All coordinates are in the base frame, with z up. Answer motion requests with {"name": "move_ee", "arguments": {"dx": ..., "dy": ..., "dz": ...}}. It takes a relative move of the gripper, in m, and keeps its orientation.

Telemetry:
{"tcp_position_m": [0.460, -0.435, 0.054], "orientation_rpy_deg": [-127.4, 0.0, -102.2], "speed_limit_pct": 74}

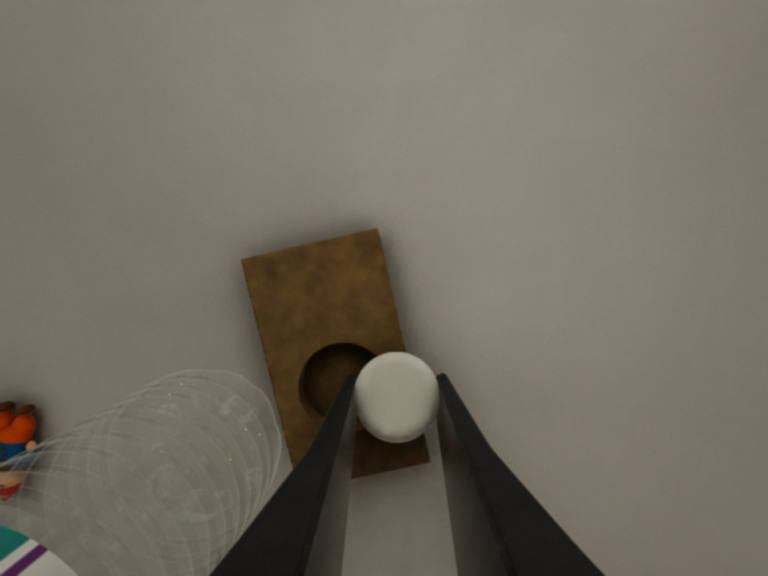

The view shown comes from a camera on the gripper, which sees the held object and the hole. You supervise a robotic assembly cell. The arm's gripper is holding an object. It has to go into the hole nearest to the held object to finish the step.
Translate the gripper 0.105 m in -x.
{"name": "move_ee", "arguments": {"dx": -0.105, "dy": 0.000, "dz": 0.000}}
